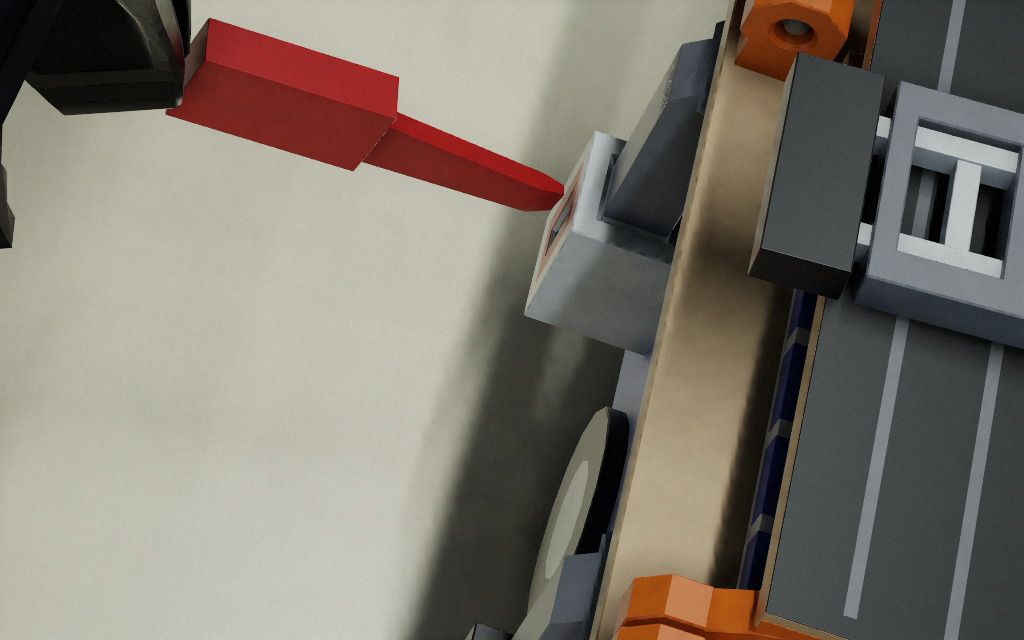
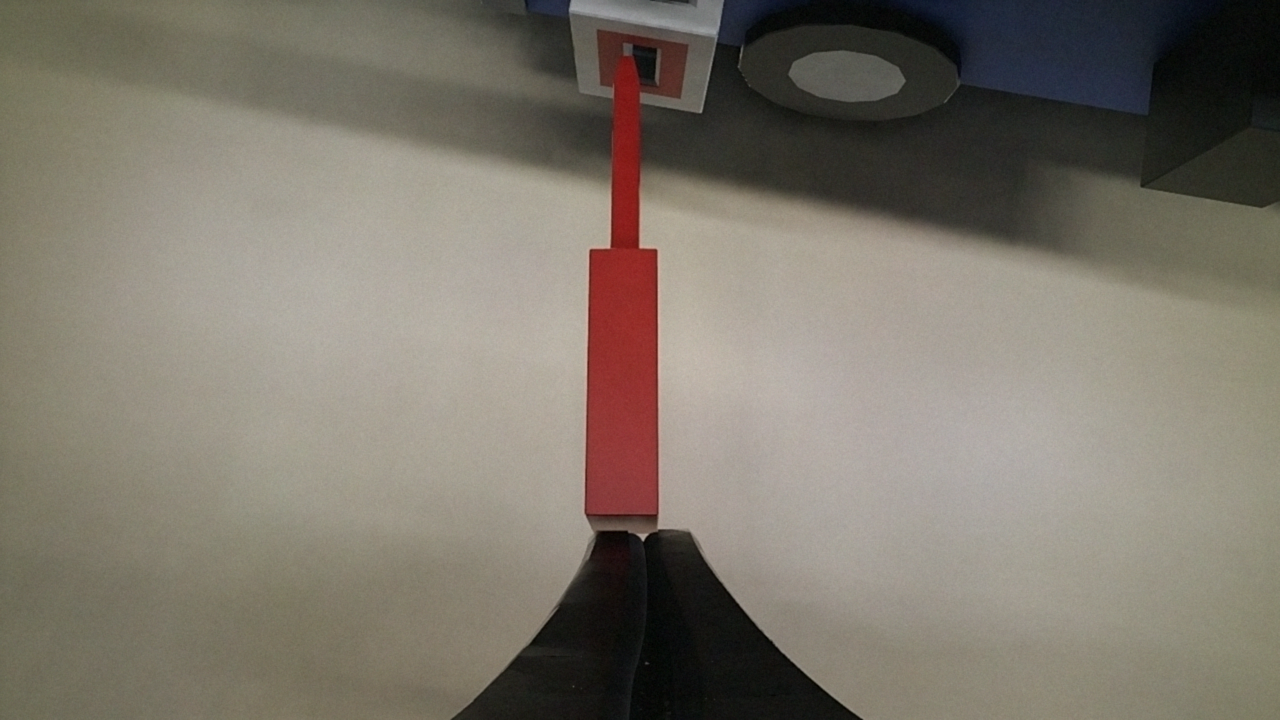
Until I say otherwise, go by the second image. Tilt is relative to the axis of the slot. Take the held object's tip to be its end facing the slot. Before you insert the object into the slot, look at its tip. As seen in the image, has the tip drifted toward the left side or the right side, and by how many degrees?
The left side, 9 degrees

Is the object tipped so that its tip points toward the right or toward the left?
Its tip points toward the left.

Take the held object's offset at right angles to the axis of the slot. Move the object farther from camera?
Yes

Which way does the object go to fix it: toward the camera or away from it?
Away from the camera, 3.6 mm.

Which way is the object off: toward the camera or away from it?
Toward the camera, 3.6 mm.

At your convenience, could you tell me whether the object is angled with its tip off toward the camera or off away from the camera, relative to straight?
Away

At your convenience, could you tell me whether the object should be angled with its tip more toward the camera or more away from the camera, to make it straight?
Toward

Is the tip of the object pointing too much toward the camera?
No

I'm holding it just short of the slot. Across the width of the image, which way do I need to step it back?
To the right.

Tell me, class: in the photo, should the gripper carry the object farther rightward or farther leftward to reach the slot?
It should carry it farther rightward.

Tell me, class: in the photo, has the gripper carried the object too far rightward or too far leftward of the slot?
It has carried it too far leftward.
